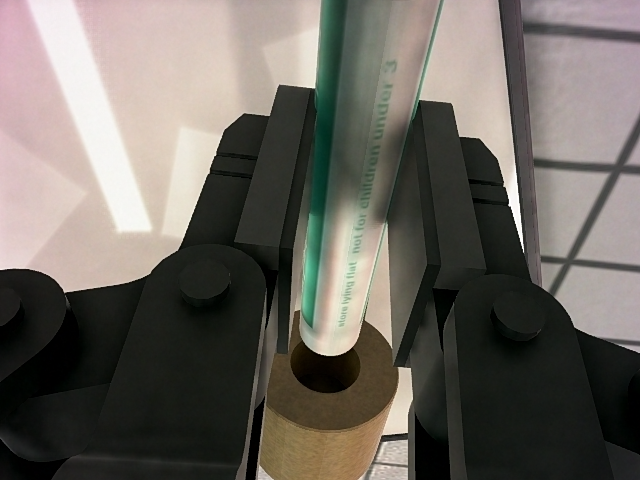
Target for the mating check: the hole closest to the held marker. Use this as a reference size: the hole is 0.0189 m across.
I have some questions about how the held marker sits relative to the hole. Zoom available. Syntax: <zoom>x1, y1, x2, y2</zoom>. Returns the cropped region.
<zoom>120, 130, 470, 480</zoom>
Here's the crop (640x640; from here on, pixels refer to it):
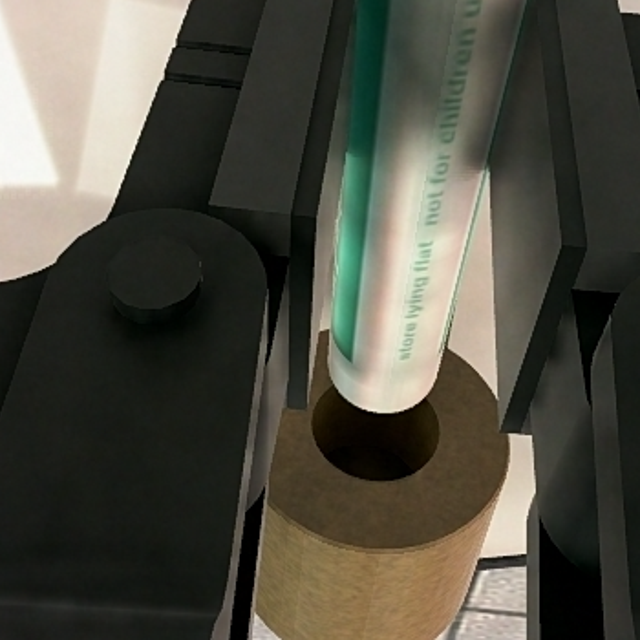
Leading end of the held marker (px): [382, 367]
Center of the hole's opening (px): [375, 425]
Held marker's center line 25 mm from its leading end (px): [399, 261]
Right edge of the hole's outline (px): [439, 436]
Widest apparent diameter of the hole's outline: 129 px
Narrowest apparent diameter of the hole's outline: 106 px
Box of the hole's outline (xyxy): [311, 374, 439, 481]
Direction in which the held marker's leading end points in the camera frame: [-0.07, 0.63, 0.77]
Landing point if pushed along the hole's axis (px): [372, 426]
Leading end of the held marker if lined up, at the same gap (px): [386, 366]
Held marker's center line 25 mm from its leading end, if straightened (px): [404, 233]
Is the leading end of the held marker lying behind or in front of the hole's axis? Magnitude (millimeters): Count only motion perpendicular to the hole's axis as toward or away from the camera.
0.3 mm in front
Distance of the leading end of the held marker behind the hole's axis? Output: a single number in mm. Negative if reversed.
-0.3
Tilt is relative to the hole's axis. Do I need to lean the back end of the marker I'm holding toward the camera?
No.
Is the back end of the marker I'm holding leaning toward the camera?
Yes.
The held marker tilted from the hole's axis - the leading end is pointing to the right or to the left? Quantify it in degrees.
0°
